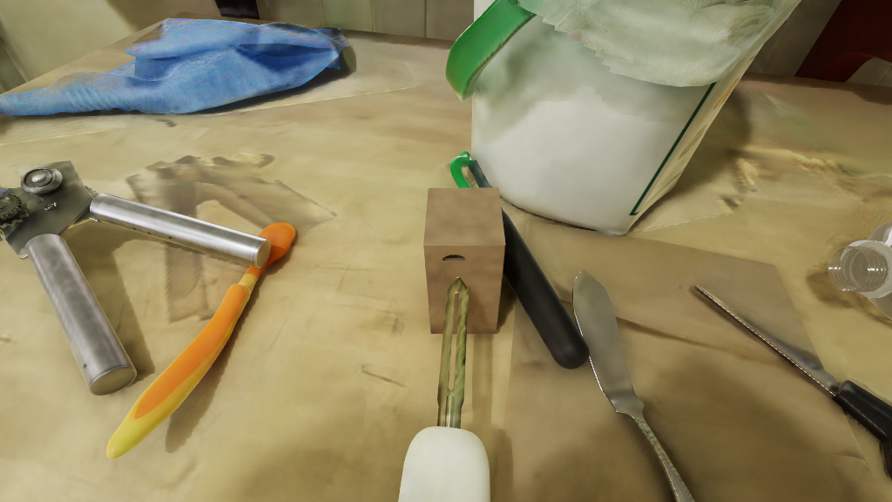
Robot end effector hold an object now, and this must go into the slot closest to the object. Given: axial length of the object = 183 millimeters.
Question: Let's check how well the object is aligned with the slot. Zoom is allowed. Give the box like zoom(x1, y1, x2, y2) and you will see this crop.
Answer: zoom(410, 240, 510, 340)
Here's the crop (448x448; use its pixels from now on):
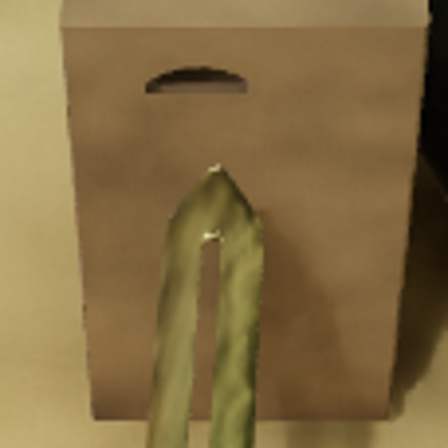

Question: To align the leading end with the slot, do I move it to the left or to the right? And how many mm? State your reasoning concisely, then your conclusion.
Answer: Leading end at (217, 168), slot at (196, 80)
Gap along the axis ≈ 8.3 mm
Pushed straight in, it lands at (217, 109)
Its miss has a component of 20.5 px to the right
Scale that way ≈ 9.62 px/mm
Offset = 20.5 / 9.62 = 2.1 mm
Answer: Left, 2.1 mm

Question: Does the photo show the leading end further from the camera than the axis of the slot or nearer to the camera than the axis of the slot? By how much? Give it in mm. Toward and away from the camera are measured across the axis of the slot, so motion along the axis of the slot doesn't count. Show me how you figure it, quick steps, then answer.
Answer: Leading end at (217, 168), slot at (196, 80)
Gap along the axis ≈ 8.3 mm
Pushed straight in, it lands at (217, 109)
Its miss has a component of 29.0 px further from the camera
Scale that way ≈ 6.72 px/mm
Offset = 29.0 / 6.72 = 4.3 mm
Answer: Further, 4.3 mm

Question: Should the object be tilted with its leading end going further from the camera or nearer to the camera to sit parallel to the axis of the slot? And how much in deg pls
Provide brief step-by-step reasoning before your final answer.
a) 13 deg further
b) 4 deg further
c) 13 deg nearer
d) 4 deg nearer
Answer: Leading end at (217, 168)
30 mm back along its center line: (198, 422)
If it were straight, that would be at (217, 410)
The difference has a component of 13.2 px further from the camera
At about 6.43 px/mm, that's 13.2 / 6.43 = 2.1 mm
Its back end leans asin(2.1 / 30) = 4° that way, so its leading end points nearer to the camera
Answer: b

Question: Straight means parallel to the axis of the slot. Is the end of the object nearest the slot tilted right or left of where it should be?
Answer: right

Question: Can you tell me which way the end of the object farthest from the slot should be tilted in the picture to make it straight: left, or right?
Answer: Right

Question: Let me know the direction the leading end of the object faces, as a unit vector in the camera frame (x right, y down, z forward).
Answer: [0.08, -0.74, 0.67]

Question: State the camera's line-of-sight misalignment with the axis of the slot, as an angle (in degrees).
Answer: 45 deg

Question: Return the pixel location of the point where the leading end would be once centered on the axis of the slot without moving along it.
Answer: (196, 138)
